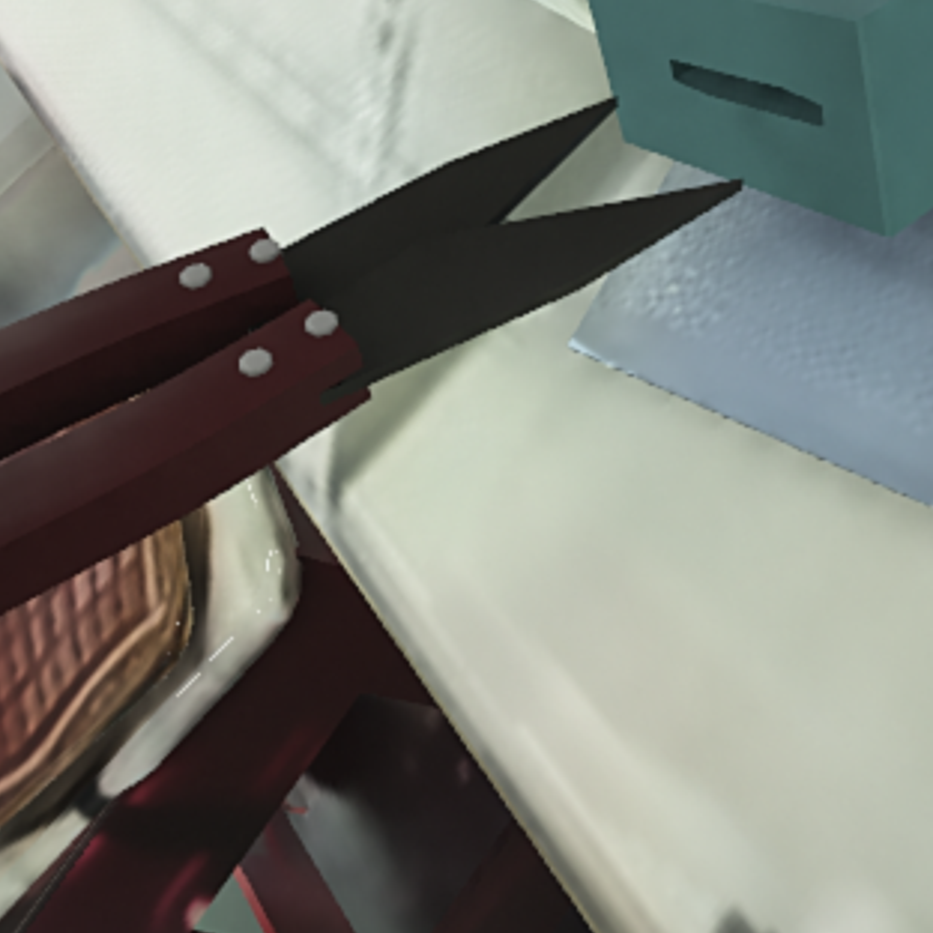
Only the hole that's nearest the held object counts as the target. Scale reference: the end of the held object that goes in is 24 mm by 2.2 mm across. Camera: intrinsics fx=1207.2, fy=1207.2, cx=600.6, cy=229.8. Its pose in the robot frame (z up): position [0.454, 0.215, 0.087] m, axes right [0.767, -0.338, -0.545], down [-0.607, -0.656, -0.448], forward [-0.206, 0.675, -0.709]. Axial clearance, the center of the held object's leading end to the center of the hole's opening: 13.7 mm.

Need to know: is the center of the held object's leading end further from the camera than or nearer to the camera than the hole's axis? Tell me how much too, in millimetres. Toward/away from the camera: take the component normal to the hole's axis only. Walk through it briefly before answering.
Leading end at [676, 140], hole at [742, 91]
Gap along the axis ≈ 13.7 mm
Pushed straight in, it lands at [764, 87]
Its miss has a component of 20.7 px nearer to the camera
Scale that way ≈ 5.05 px/mm
Offset = 20.7 / 5.05 = 4.1 mm
Answer: nearer, 4.1 mm

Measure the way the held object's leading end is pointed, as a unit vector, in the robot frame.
[0.79, 0.28, -0.55]

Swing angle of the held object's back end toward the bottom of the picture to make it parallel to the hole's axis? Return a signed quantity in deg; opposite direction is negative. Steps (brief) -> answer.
Leading end at [676, 140]
50 mm back along its center line: [256, 345]
If it were straight, that would be at [278, 381]
The difference has a component of 42.6 px toward the top of the picture
At about 10.82 px/mm, that's 42.6 / 10.82 = 3.9 mm
Its back end leans asin(3.9 / 50) = 4° that way, so its leading end points toward the bottom of the picture
Answer: +4

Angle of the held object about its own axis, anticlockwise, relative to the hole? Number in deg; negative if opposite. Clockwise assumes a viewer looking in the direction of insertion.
-10

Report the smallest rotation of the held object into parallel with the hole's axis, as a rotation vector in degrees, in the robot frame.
[3, -2, 3]
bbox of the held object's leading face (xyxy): [617, 95, 744, 189]
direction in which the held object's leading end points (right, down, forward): [0.81, -0.41, 0.42]
